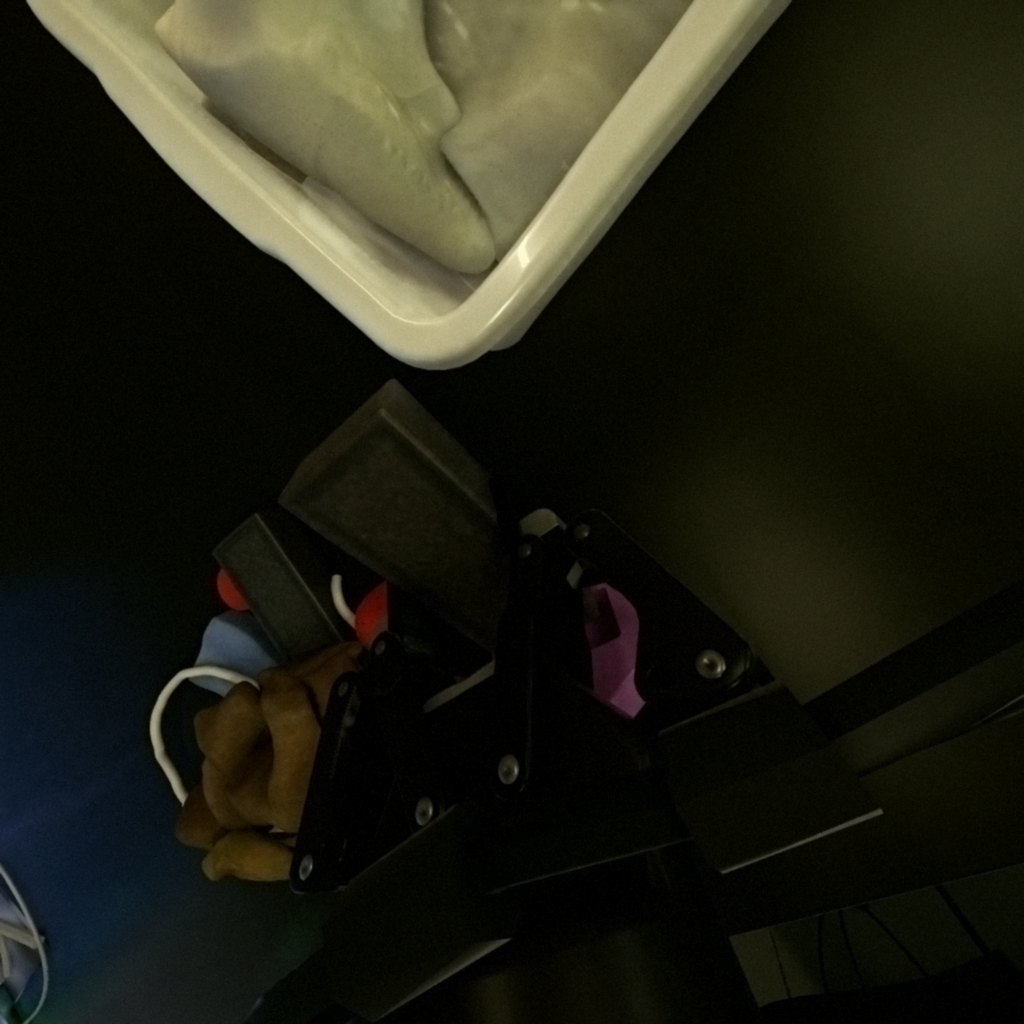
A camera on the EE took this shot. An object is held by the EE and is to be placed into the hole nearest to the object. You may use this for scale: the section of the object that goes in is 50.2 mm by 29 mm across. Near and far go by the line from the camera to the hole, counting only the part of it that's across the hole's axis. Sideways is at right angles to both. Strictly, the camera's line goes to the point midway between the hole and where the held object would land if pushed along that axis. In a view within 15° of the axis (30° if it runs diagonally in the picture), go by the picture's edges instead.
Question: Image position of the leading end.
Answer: (550, 619)
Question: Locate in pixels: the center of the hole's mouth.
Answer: (564, 633)
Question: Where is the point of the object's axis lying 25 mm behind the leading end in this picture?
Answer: (518, 592)
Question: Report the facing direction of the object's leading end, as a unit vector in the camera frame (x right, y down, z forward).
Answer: [0.62, 0.61, 0.49]
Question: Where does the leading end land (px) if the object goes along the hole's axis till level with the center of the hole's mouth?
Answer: (560, 630)
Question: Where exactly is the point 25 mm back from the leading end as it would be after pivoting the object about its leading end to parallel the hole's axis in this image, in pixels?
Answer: (521, 587)
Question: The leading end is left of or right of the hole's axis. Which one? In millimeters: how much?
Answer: 0.3 mm left
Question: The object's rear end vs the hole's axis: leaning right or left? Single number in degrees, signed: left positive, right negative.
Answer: 5
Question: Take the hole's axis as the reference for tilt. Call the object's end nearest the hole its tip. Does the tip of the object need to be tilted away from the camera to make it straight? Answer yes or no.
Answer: no
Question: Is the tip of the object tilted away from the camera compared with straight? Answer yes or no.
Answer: yes
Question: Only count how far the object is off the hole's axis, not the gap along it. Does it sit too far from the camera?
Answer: Yes.
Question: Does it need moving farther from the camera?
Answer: No.
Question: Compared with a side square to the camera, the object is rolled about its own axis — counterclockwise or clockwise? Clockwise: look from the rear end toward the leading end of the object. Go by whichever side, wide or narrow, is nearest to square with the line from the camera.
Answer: clockwise
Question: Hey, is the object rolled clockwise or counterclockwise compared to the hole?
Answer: counterclockwise
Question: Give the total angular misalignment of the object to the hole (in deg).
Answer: 6
